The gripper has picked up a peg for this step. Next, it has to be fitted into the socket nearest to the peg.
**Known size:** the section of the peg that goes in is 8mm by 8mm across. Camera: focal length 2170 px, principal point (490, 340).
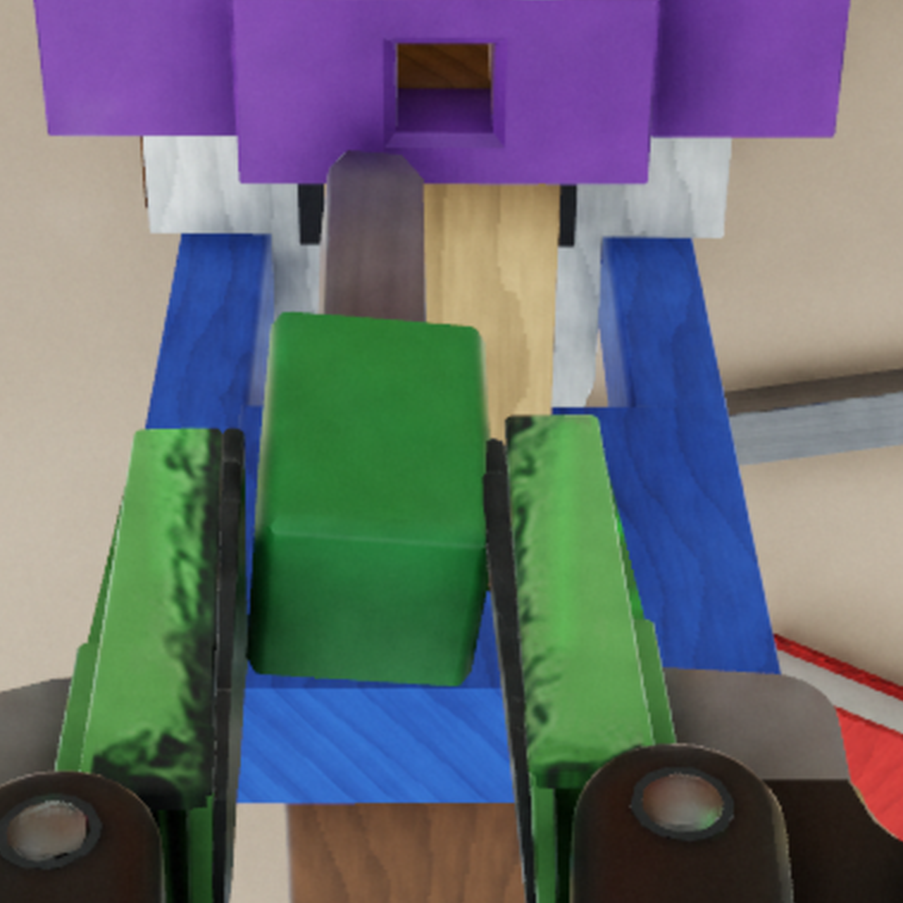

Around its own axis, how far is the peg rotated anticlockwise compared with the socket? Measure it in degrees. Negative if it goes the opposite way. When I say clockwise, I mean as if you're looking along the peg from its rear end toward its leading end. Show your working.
Across its leading end, its midline runs from (337, 172) to (405, 177)
Matched to the socket, that would run from (337, 175) to (405, 174)
So it's rolled about 7° clockwise
So: -7
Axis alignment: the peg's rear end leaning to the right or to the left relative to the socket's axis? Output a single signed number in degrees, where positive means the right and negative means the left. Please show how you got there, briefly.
Leading end at (371, 175)
50 mm back along its center line: (368, 595)
If it were straight, that would be at (356, 532)
The difference has a component of 12.1 px to the right
At about 14.68 px/mm, that's 12.1 / 14.68 = 0.8 mm
Its rear end leans asin(0.8 / 50) = 1° that way, so its leading end points to the left
So: 1
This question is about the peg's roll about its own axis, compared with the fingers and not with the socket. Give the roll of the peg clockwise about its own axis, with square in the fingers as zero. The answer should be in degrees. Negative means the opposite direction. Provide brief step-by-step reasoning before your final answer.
Across its leading end, its midline runs from (337, 172) to (405, 177)
Square in the fingers, that would run from (337, 175) to (405, 175)
So it's rolled about 6° clockwise
So: 6
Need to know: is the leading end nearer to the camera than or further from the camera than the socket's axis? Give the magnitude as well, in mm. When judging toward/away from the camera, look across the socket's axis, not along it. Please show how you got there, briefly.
Leading end at (371, 175), socket at (444, 93)
Gap along the axis ≈ 1.7 mm
Pushed straight in, it lands at (372, 165)
Its miss has a component of 73.4 px further from the camera
Scale that way ≈ 10.29 px/mm
Offset = 73.4 / 10.29 = 7.1 mm
So: 7.1 mm further
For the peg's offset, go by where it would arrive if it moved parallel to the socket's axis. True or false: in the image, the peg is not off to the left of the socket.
False
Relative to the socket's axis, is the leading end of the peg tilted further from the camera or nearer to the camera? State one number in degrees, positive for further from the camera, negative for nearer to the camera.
-7
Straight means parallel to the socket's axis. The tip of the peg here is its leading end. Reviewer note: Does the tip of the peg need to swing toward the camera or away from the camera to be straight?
The tip needs to swing 7° away from the camera.
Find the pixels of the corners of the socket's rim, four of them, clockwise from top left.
(389, 43), (500, 43), (498, 141), (390, 141)
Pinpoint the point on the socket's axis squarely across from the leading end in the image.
(444, 102)
